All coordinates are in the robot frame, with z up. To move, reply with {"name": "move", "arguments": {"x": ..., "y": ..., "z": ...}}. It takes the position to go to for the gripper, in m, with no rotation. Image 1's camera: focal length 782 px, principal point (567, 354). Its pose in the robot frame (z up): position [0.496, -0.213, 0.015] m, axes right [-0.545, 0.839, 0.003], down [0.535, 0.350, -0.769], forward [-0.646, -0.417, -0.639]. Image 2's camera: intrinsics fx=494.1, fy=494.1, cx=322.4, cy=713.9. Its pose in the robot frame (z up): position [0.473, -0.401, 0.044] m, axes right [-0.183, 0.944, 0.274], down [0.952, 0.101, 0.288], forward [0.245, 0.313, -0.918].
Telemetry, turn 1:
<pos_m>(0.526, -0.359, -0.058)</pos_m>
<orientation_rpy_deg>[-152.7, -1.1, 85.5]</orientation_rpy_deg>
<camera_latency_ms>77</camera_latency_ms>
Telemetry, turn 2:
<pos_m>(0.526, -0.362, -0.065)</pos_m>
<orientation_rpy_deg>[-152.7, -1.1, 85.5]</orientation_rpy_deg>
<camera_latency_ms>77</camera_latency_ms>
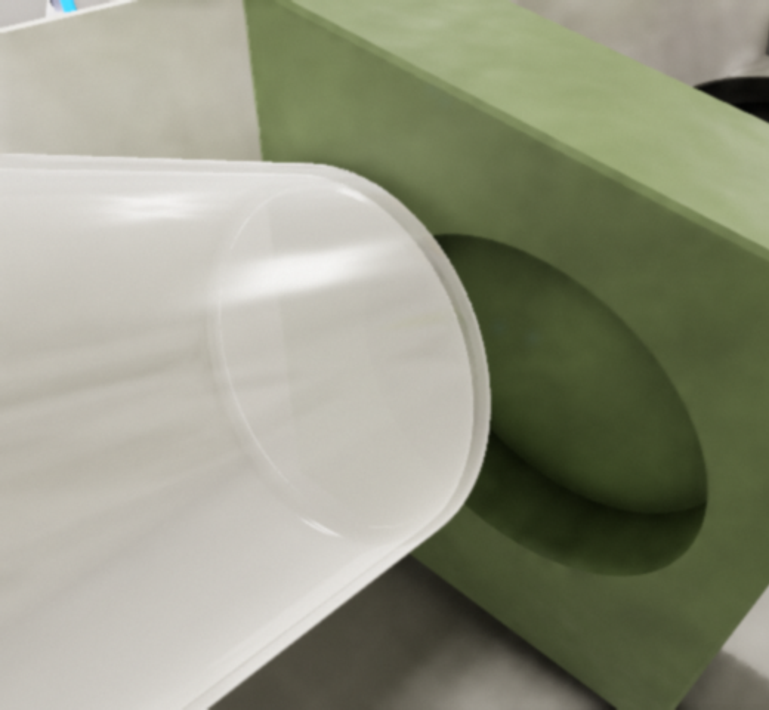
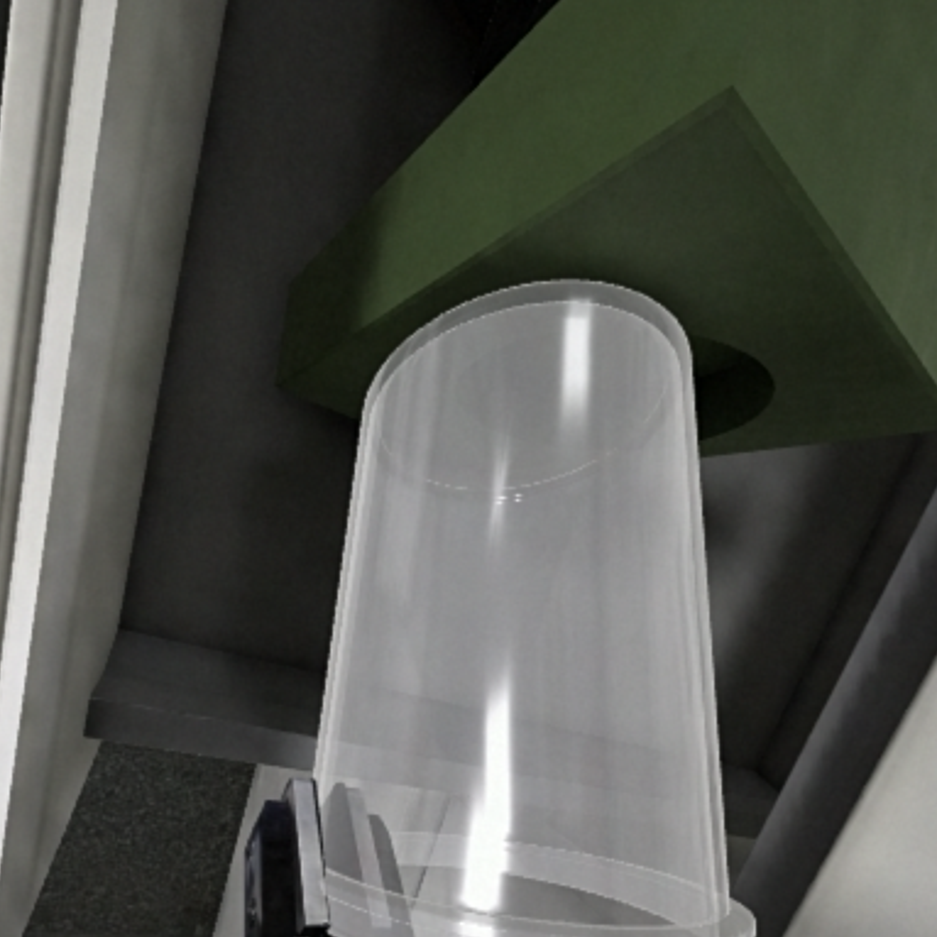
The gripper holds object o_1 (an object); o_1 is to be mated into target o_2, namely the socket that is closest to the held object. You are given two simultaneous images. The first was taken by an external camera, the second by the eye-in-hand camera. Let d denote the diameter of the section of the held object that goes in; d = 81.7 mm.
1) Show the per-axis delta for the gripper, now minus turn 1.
(0.000, -0.003, -0.007)

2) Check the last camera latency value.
77 ms

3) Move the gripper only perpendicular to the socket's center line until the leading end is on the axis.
{"name": "move", "arguments": {"x": 0.526, "y": -0.328, "z": -0.075}}
